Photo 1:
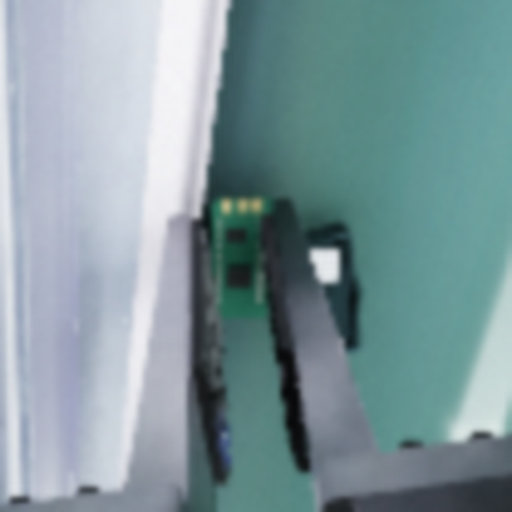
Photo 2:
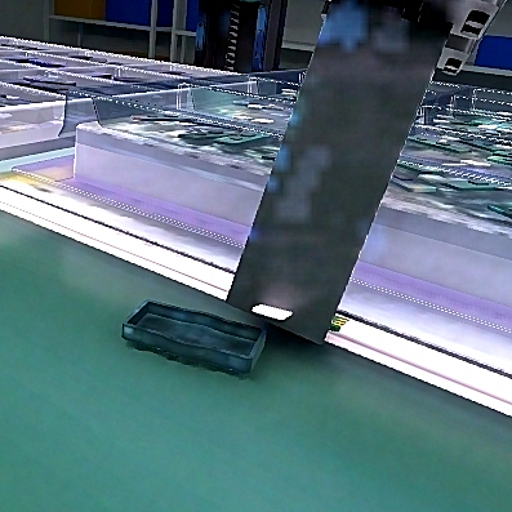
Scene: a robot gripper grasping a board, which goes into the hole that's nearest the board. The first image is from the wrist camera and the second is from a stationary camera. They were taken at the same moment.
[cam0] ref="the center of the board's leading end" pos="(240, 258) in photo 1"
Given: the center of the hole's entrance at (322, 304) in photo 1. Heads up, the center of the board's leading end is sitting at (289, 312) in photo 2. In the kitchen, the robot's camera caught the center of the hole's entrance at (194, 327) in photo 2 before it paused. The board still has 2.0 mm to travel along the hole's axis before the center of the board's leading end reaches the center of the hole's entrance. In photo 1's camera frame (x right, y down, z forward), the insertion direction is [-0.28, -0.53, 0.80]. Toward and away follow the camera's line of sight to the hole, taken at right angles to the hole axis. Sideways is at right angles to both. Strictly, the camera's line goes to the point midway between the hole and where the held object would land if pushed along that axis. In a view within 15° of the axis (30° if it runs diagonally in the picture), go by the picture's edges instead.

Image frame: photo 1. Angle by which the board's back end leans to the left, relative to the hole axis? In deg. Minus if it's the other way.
13
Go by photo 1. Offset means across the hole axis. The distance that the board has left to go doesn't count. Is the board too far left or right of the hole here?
left
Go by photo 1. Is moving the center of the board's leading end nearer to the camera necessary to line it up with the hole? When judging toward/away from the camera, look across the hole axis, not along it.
No
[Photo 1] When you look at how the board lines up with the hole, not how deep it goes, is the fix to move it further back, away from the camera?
Yes
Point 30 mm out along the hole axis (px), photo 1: (384, 411)
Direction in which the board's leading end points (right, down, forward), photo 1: [-0.05, -0.58, 0.81]
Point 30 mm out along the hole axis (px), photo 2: (206, 211)
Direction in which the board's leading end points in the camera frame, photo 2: [-0.17, 0.98, 0.14]
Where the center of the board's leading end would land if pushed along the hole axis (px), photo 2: (288, 319)
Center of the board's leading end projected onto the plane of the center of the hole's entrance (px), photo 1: (236, 251)
